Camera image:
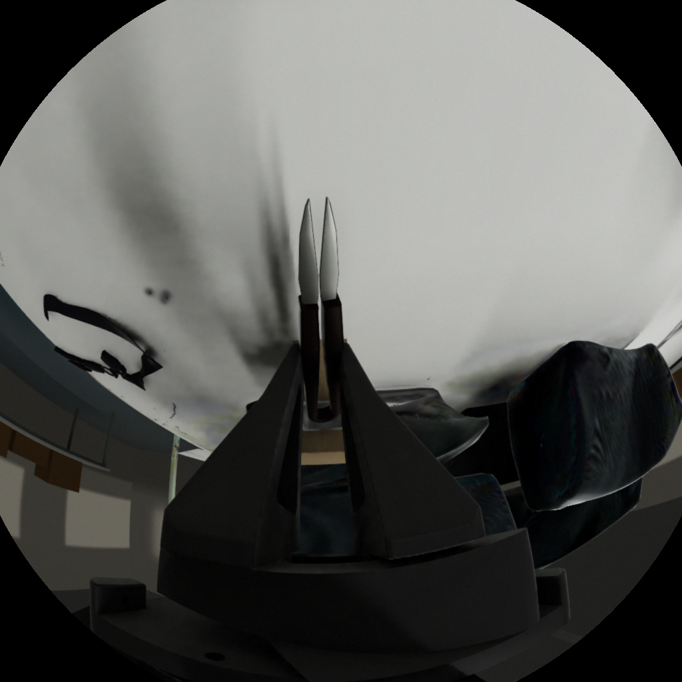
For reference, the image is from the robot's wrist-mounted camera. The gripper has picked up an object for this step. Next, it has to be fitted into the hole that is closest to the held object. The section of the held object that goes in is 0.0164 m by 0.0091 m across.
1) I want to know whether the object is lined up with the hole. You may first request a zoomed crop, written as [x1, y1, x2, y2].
[280, 340, 400, 460]
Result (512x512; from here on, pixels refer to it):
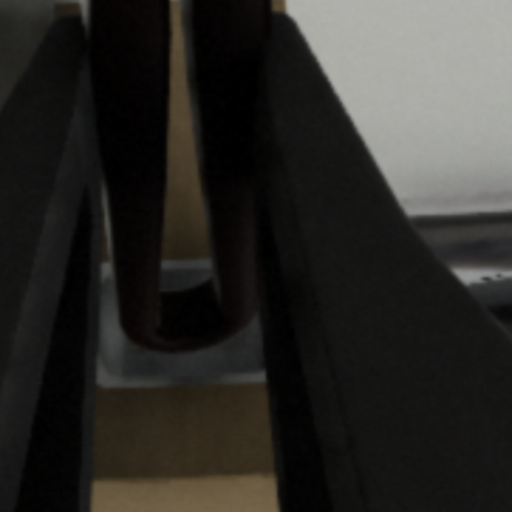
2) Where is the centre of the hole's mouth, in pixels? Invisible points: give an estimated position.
(186, 321)
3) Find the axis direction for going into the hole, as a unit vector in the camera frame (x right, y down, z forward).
[-0.04, 0.58, 0.81]
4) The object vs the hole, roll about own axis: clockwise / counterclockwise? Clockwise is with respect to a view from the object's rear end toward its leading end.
Counterclockwise
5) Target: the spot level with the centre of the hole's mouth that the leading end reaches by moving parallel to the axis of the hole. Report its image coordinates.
(187, 338)
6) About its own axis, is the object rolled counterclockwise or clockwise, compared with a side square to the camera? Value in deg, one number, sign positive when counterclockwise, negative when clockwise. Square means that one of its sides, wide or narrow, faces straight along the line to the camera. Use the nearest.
8.3
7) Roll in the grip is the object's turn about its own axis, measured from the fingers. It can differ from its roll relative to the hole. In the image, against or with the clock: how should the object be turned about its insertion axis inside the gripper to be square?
with the clock
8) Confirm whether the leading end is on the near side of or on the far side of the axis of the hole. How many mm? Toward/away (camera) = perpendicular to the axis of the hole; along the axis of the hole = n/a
2 mm to the near side
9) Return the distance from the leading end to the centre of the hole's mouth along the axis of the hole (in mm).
4
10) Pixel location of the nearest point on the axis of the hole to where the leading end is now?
(185, 311)
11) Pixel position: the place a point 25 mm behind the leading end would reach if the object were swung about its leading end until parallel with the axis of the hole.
(182, 250)
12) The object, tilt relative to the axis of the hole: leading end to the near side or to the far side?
Near side
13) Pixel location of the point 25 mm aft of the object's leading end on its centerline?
(181, 213)
